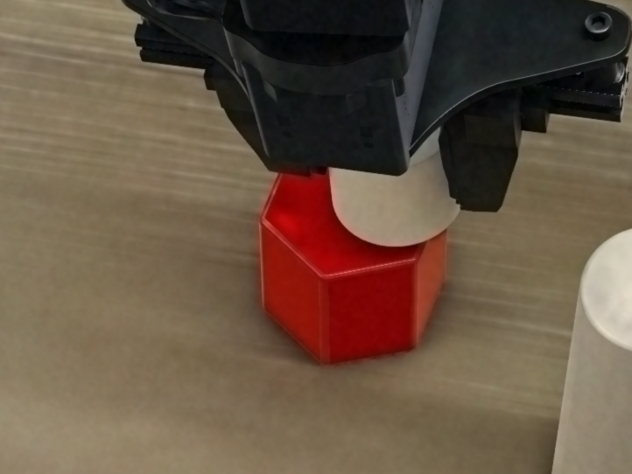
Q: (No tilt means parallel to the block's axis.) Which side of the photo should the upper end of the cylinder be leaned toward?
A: The right.
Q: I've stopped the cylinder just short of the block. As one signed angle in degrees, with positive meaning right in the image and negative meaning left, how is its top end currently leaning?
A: -3°
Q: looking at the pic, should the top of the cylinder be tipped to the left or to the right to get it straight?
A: right
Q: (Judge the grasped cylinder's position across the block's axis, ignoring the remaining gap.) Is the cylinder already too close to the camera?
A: Yes
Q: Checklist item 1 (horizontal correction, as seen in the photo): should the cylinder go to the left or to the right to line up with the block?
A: Left
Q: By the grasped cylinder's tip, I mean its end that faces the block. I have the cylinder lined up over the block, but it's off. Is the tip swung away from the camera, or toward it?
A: Toward the camera.
